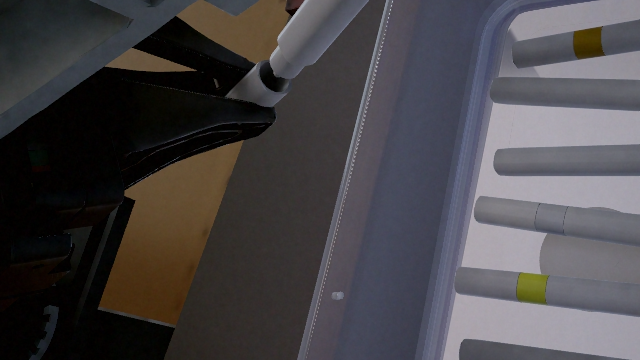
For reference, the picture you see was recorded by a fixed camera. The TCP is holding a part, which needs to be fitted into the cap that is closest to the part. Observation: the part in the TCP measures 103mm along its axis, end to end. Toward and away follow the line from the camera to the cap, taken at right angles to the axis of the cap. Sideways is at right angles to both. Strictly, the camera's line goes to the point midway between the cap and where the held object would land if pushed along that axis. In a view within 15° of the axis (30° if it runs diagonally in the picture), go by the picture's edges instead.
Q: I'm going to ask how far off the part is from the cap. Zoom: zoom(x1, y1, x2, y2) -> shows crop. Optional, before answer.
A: zoom(220, 0, 340, 120)
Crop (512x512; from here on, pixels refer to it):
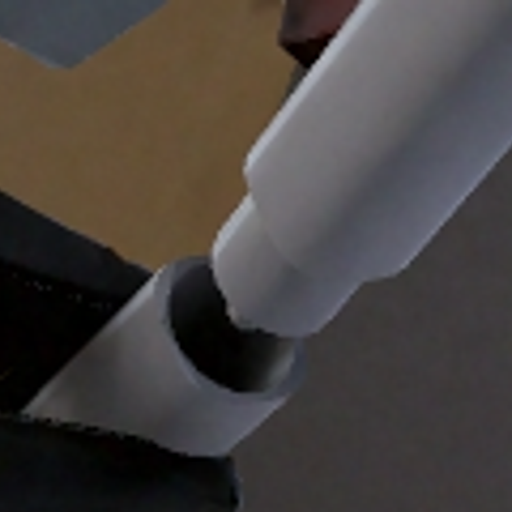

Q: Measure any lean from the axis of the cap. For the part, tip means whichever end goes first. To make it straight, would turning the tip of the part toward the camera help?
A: Yes

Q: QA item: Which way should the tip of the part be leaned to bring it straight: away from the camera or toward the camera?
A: The tip should be leaned 1.8° toward the camera.

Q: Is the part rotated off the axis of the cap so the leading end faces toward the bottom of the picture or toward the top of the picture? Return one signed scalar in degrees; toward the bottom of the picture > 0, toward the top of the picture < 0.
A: 5.4

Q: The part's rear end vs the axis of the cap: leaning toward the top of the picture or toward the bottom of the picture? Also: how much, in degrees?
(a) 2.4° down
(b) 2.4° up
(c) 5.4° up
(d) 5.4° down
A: c
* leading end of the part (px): (239,320)
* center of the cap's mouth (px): (231,328)
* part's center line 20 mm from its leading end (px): (358,172)
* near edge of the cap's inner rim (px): (192,365)

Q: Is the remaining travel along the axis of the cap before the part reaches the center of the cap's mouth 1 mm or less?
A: yes
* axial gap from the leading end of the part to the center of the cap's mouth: 0.8 mm
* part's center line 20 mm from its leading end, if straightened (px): (381,188)
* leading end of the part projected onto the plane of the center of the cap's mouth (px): (234,325)
